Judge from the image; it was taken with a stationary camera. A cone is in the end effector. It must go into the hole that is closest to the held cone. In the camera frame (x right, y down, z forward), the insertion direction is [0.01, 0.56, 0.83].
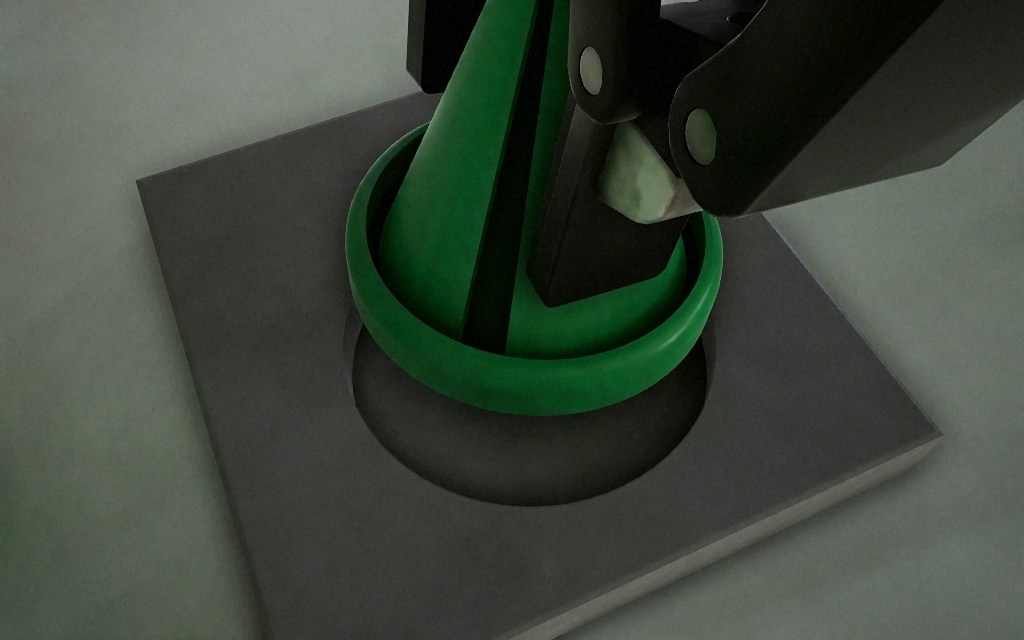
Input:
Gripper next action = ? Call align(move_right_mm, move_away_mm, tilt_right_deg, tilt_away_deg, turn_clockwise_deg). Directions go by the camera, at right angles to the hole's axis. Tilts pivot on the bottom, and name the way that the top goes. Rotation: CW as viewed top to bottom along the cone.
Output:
align(-0.5, -12.1, -4, -3, 0)
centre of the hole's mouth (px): (529, 330)
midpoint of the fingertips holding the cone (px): (526, 179)
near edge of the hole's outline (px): (527, 506)
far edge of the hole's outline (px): (530, 191)
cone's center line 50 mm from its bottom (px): (556, 40)
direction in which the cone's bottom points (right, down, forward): [-0.05, 0.59, 0.81]
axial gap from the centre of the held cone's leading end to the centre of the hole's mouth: 6.6 mm
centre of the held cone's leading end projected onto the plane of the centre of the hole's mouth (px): (532, 279)
